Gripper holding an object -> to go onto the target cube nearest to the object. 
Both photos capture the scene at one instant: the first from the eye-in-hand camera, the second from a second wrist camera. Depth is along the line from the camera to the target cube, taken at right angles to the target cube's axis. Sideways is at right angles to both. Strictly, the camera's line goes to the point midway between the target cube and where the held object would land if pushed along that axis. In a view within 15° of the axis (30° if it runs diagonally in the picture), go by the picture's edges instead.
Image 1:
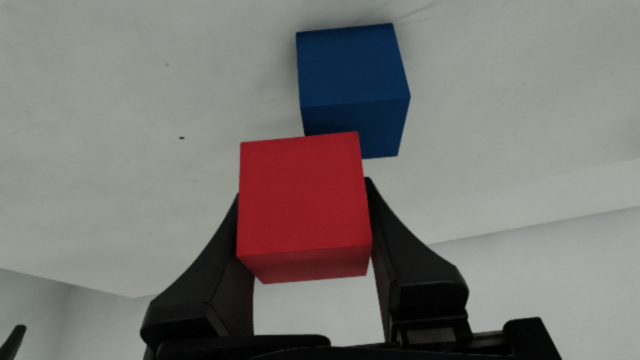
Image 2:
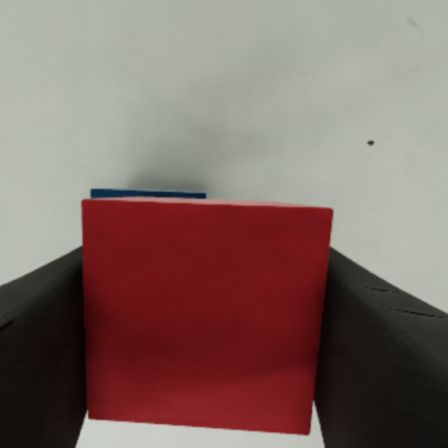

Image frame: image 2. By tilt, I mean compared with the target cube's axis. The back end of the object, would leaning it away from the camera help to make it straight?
Yes
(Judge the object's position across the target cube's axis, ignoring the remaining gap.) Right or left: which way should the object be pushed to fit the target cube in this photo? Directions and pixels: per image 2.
It should be pushed to the left.
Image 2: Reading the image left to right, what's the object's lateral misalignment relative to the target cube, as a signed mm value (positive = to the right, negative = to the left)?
+24 mm
